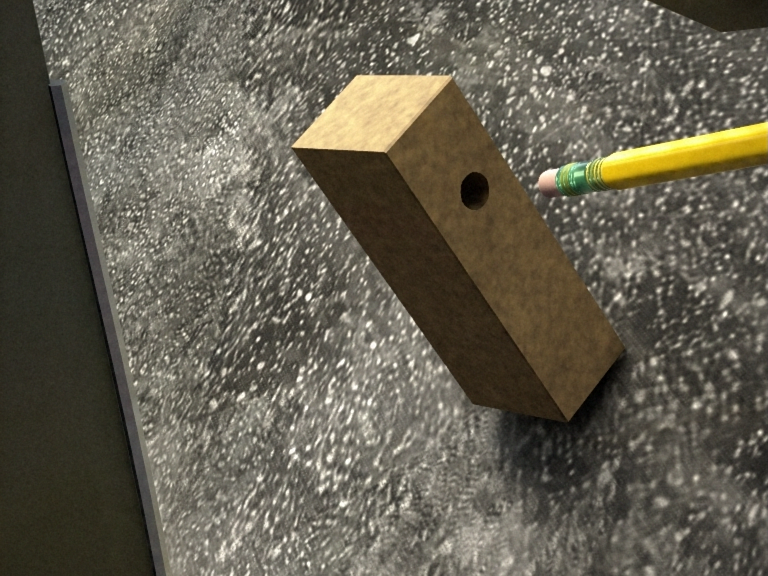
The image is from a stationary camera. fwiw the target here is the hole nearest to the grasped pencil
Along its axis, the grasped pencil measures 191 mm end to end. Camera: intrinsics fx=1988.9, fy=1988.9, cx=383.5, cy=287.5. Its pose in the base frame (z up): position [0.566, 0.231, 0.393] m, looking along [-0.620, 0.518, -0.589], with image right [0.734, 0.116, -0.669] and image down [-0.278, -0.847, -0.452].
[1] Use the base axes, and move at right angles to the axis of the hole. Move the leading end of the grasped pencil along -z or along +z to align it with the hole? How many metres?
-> 0.0027 m -z

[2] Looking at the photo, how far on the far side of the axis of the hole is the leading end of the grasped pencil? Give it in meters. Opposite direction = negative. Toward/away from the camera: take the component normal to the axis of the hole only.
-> -0.0017

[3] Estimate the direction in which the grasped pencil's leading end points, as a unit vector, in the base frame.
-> [-0.93, 0.32, -0.18]

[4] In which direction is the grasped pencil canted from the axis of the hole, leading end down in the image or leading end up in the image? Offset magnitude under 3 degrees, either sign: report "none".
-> Down

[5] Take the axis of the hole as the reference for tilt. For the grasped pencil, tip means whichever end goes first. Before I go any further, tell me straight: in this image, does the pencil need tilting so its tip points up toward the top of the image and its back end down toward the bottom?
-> Yes

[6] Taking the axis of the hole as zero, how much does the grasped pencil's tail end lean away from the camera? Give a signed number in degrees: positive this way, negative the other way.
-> -7

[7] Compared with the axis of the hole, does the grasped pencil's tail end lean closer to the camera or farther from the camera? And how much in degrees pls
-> 7 degrees closer

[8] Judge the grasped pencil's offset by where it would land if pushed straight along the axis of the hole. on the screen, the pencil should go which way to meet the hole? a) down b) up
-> a

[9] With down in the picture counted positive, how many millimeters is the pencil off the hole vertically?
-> -2.6 mm
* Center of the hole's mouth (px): [474, 191]
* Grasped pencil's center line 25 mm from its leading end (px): [617, 171]
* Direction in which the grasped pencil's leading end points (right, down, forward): [-0.53, 0.07, 0.85]
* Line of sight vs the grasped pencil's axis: 37 degrees
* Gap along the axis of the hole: 0.0264 m
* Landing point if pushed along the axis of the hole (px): [470, 179]
